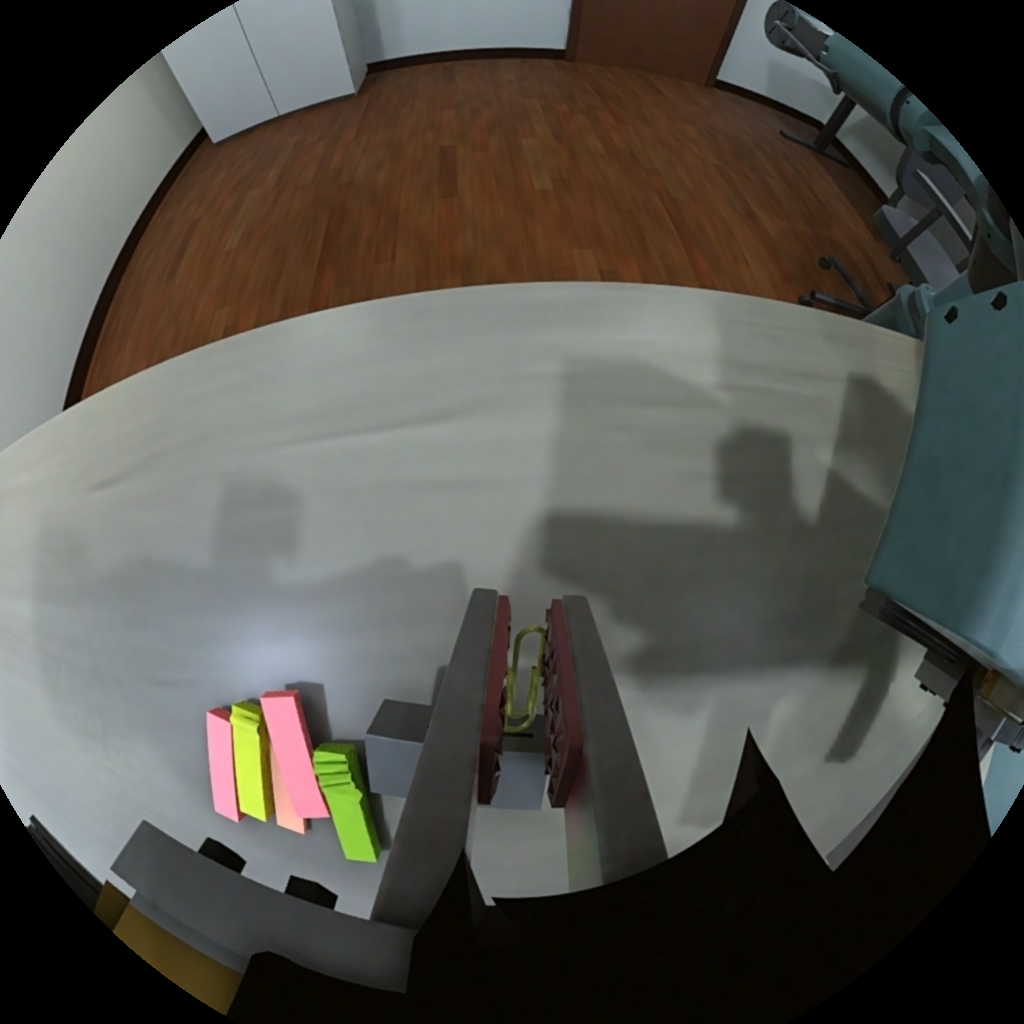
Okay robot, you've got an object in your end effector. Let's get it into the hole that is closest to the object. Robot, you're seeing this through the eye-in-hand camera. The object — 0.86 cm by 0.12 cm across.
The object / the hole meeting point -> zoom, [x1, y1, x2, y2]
[410, 600, 590, 780]
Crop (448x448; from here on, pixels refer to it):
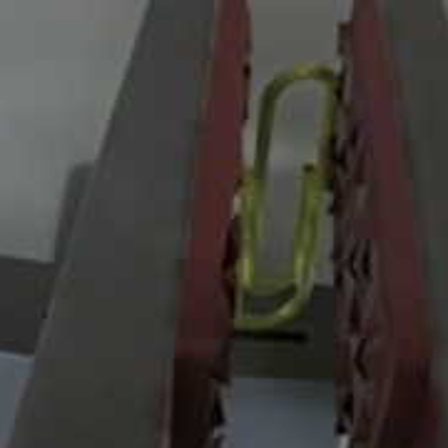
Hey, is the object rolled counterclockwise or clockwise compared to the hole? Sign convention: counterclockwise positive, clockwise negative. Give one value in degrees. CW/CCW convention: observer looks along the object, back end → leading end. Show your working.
Across its leading end, its midline runs from (236, 332) to (294, 318)
Matched to the hole, that would run from (234, 324) to (296, 326)
So it's rolled about 22° counterclockwise
=> 22
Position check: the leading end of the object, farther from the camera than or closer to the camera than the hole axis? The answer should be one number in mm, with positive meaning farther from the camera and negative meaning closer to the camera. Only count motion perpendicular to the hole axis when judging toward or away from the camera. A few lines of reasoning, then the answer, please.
Leading end at (265, 325), hole at (263, 335)
Gap along the axis ≈ 2.6 mm
Pushed straight in, it lands at (263, 345)
Its miss has a component of 9.9 px closer to the camera
Scale that way ≈ 5.54 px/mm
Offset = 9.9 / 5.54 = 1.8 mm
=> -1.8
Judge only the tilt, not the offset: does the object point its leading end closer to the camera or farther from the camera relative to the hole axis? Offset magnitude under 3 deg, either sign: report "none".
Farther
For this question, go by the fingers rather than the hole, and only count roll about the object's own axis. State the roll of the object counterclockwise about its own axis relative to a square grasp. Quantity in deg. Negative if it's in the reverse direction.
23
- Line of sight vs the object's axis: 40 deg
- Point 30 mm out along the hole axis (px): (292, 74)
